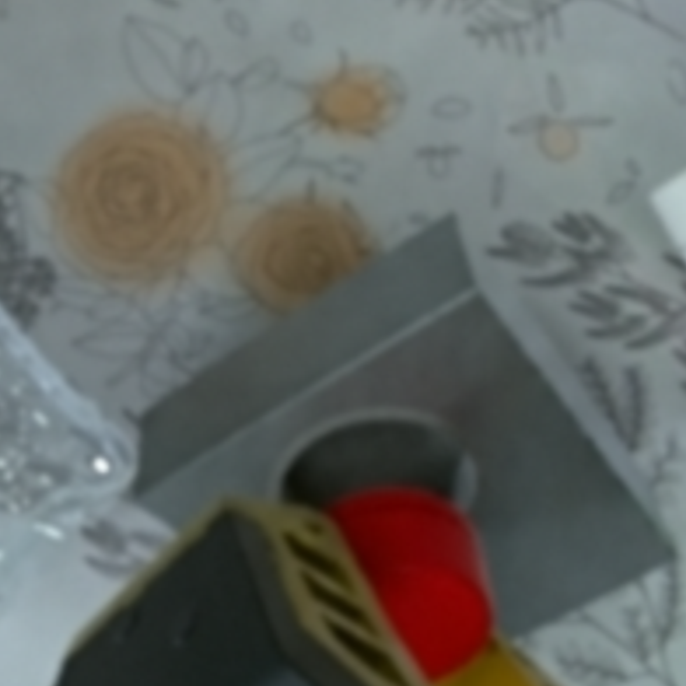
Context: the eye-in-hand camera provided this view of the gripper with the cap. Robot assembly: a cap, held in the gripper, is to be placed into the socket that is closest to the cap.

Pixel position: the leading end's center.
(386, 558)
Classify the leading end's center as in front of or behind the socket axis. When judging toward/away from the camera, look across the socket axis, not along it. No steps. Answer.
behind
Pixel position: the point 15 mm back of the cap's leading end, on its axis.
(396, 627)
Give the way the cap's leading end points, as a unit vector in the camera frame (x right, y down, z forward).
[-0.14, -0.62, 0.77]
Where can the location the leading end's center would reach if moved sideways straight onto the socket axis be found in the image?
(383, 531)
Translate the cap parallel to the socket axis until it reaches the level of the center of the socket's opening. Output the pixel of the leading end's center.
(381, 520)
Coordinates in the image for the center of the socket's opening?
(378, 493)
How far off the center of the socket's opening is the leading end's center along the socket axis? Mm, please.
8 mm
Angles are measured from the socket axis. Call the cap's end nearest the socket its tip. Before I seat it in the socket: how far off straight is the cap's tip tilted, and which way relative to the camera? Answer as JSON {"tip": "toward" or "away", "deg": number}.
{"tip": "away", "deg": 4}
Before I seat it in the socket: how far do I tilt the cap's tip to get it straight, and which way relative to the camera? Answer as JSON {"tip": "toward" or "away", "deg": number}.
{"tip": "toward", "deg": 4}
